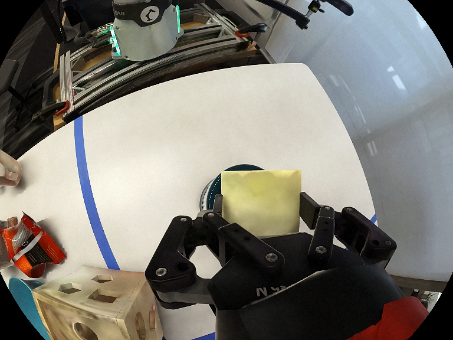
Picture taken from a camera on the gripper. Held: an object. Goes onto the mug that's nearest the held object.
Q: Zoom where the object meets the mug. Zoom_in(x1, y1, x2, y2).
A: zoom_in(150, 130, 330, 310)
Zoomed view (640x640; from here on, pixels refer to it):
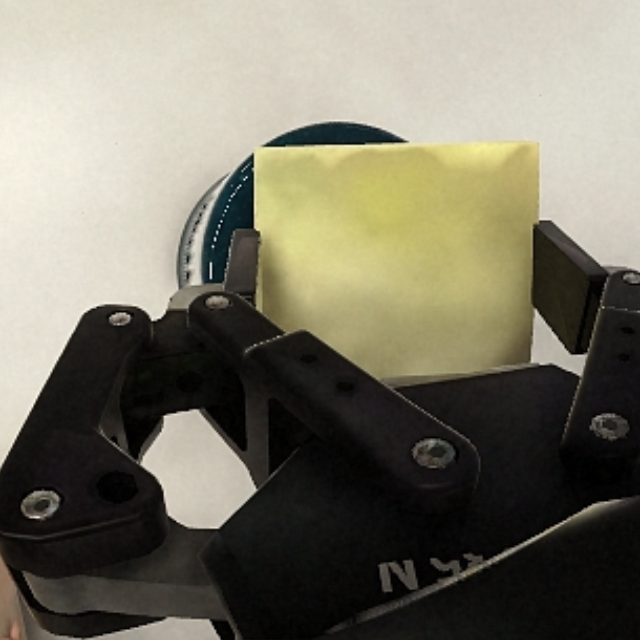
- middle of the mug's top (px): (351, 263)
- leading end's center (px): (392, 282)
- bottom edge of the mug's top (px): (351, 405)
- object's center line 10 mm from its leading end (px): (398, 290)
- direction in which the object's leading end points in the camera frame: [0.03, 0.02, 1.00]
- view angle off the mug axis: 19°
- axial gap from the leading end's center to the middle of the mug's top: 29 mm
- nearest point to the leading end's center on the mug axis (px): (384, 261)
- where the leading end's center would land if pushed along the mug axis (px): (358, 282)
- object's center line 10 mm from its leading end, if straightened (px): (407, 283)
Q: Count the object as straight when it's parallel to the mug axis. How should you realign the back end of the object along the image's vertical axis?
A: Tilt it up
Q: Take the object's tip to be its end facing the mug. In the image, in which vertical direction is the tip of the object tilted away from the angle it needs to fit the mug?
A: Up
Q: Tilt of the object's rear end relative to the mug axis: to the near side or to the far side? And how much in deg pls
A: near side, 13°
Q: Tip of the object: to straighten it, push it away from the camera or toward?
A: Toward
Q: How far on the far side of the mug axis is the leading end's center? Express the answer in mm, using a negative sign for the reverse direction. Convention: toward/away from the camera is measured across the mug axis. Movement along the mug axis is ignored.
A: 2
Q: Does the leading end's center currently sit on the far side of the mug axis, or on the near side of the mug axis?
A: far side
